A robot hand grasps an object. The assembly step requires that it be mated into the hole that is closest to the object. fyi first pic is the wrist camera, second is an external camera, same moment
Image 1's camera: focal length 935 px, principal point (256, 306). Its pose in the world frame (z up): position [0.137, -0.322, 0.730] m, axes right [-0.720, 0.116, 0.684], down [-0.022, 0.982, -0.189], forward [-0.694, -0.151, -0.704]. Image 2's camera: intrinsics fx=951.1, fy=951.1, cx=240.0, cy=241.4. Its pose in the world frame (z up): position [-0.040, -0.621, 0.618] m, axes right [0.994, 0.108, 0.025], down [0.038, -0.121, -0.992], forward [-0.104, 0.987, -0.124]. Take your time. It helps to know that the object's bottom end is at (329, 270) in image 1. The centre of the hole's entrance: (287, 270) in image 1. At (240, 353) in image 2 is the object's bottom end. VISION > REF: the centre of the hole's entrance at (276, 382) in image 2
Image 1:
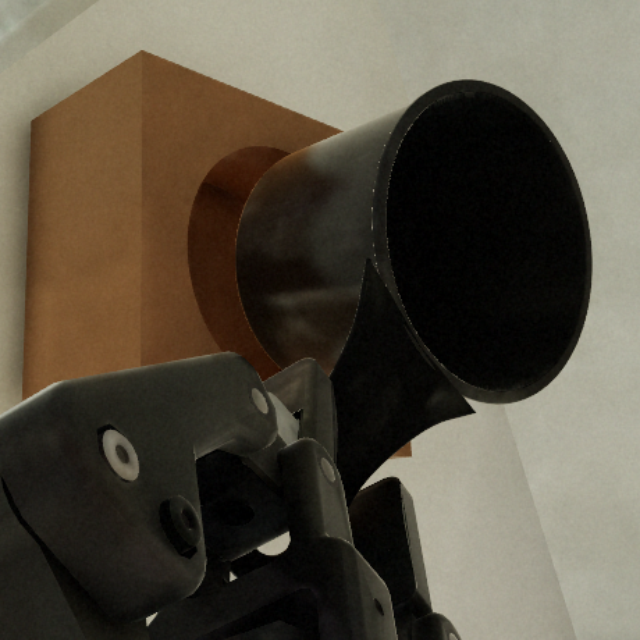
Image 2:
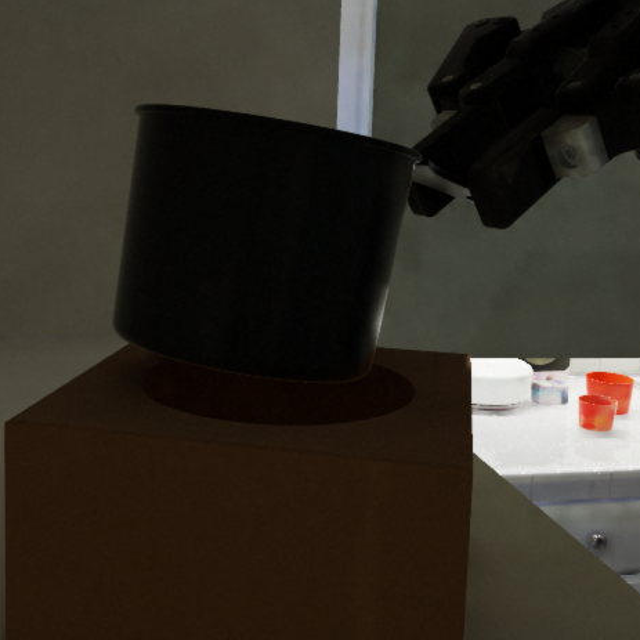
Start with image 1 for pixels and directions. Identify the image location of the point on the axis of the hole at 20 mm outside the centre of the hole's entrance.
(339, 254)

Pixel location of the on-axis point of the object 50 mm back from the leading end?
(461, 246)

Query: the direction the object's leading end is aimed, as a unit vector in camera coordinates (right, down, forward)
[-0.59, 0.09, 0.80]

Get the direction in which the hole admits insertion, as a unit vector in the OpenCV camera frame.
[-0.68, 0.19, 0.70]

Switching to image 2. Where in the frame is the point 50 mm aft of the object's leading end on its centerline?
(271, 171)

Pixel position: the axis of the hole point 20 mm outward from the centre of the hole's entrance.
(278, 309)

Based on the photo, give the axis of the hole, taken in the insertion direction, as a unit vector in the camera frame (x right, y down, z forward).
[-0.02, 0.99, 0.12]

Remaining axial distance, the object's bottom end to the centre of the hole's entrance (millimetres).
7.1 mm

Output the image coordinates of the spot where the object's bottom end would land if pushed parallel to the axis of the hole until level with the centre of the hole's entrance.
(239, 378)

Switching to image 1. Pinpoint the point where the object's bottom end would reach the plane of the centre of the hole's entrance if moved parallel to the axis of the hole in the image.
(311, 276)

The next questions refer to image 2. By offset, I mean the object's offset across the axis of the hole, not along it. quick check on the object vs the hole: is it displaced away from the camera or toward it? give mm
away from the camera, 2.1 mm

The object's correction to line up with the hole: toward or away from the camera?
Toward

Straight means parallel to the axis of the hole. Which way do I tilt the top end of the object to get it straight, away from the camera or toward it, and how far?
Toward the camera, 5 degrees

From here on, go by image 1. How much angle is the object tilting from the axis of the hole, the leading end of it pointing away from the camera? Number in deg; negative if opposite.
9

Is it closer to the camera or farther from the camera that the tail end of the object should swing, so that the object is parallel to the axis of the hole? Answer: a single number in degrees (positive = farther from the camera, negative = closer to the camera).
9
